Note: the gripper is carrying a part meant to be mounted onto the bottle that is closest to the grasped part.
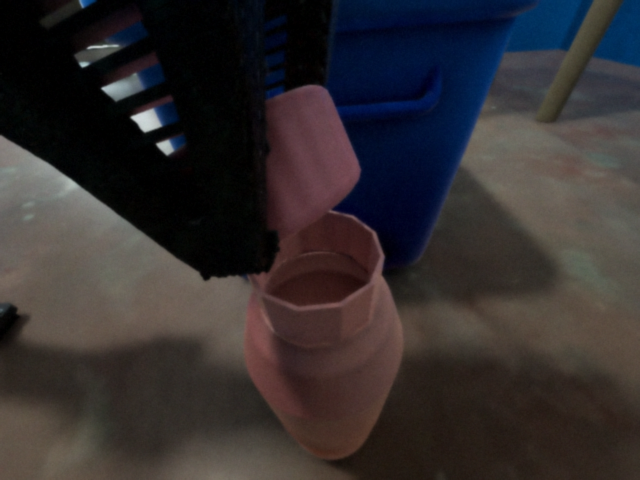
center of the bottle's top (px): (313, 250)
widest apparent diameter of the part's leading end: 177 px
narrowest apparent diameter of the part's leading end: 40 px
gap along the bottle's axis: 16 mm
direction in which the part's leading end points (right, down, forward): [0.45, 0.82, 0.37]
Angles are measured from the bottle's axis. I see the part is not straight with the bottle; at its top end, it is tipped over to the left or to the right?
It is tipped to the left.
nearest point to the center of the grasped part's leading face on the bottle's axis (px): (310, 214)
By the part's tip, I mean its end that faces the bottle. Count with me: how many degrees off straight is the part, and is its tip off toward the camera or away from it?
22 degrees, toward the camera.
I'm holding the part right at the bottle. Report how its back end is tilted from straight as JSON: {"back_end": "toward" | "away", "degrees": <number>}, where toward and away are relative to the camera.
{"back_end": "away", "degrees": 22}
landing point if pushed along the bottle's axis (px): (290, 249)
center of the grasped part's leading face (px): (283, 213)
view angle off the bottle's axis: 44°
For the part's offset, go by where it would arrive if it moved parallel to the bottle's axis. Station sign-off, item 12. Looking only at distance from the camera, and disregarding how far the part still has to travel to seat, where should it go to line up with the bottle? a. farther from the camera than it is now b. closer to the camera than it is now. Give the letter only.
b
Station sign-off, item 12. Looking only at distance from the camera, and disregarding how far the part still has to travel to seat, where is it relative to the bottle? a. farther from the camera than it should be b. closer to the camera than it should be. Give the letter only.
a
